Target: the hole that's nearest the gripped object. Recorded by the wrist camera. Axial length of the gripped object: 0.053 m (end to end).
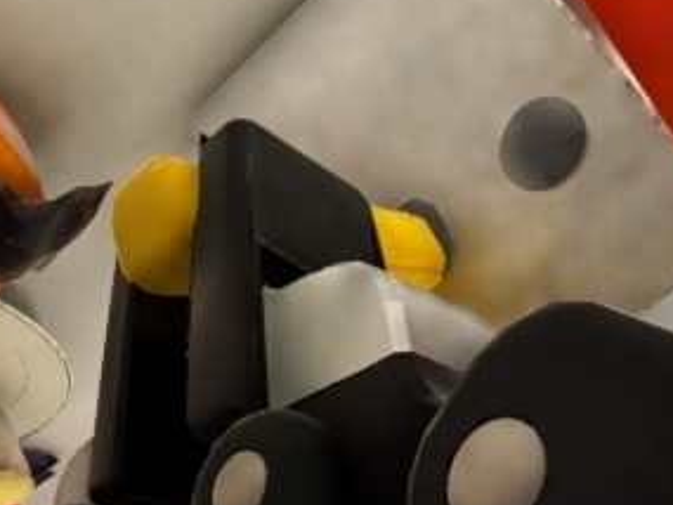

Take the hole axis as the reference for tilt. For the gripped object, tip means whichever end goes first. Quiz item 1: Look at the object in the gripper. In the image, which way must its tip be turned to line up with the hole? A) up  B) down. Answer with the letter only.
B

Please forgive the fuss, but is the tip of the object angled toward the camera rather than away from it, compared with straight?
No

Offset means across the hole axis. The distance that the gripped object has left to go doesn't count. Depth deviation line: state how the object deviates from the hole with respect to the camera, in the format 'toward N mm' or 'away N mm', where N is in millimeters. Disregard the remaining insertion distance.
toward 2 mm

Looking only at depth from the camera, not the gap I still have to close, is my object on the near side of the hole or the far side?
It's on the near side.

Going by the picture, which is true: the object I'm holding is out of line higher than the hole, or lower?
lower
